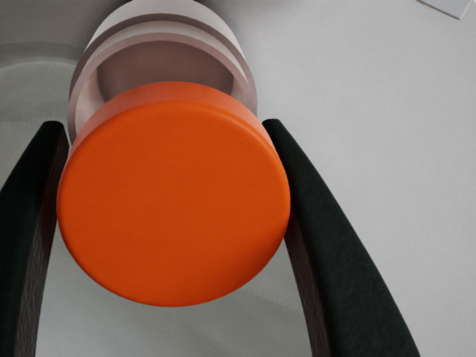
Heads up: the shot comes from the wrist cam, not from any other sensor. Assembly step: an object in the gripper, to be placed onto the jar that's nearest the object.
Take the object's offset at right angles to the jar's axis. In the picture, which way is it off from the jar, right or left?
right

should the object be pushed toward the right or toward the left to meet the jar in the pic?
toward the left

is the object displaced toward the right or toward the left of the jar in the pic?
toward the right

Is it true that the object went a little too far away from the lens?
Yes
